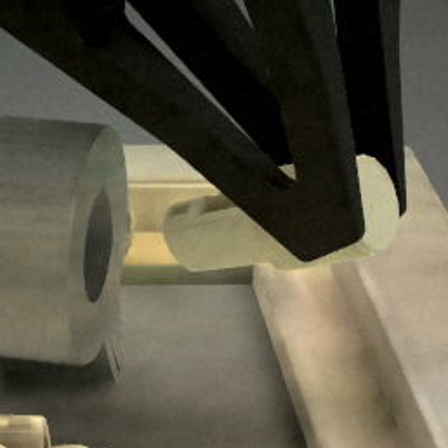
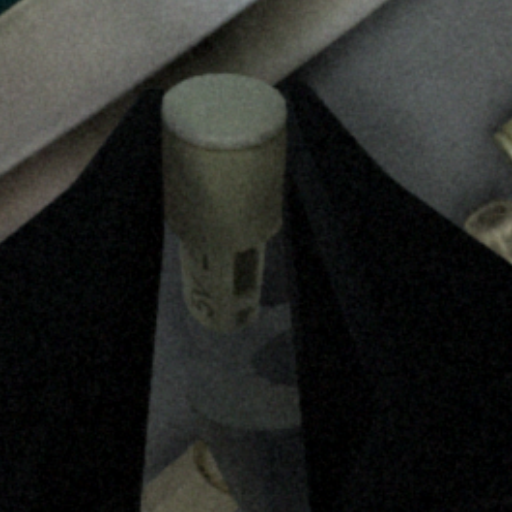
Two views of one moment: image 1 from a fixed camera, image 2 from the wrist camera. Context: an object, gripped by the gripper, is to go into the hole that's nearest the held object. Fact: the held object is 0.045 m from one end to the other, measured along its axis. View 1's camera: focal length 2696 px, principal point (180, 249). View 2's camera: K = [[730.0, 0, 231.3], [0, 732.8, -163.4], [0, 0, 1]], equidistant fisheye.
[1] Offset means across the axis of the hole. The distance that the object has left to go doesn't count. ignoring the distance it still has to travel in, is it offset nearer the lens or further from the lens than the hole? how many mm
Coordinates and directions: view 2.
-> further from the lens, 2.5 mm

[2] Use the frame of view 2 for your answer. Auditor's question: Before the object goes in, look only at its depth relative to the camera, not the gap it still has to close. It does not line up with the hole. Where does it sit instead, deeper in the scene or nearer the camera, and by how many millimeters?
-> Deeper in the scene, 2.5 mm

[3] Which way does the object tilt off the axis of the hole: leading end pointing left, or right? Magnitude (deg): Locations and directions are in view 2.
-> Left, 15°

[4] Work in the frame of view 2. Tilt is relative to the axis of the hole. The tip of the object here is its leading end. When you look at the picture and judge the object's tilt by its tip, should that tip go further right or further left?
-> The tip should go further right.

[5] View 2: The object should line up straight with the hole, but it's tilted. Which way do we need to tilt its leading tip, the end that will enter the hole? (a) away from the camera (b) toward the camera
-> b

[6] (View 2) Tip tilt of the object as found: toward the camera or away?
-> As found, the tip is tilted 24° away from the camera.

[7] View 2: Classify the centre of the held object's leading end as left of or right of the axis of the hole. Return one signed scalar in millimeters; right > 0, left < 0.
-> -11.8

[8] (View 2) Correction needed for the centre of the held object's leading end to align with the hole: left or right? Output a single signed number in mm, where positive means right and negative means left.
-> 11.8

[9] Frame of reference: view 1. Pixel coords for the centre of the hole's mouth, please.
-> (98, 245)

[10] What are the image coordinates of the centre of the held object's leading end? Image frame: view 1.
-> (182, 237)

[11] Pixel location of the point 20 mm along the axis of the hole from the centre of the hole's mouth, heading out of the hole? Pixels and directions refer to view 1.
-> (199, 256)

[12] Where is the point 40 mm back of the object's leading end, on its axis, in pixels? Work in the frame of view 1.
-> (353, 207)

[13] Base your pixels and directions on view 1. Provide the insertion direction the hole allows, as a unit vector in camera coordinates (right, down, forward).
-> [-0.97, -0.10, 0.20]

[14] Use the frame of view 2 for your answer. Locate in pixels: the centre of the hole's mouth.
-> (308, 351)

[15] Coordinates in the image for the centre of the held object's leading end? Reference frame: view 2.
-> (220, 305)

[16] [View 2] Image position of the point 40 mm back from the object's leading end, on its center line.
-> (223, 127)

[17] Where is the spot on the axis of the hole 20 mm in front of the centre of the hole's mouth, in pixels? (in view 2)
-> (276, 262)

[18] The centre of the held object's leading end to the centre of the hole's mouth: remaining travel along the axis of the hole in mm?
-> 14.0 mm

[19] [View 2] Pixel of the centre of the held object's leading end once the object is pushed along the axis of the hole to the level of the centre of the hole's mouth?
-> (244, 365)

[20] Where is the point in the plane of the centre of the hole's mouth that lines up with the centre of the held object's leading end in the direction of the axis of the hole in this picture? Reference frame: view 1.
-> (113, 230)

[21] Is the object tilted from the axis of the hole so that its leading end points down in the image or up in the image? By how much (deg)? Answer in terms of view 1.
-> Down, 13°

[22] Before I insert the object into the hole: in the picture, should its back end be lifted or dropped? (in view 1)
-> Dropped
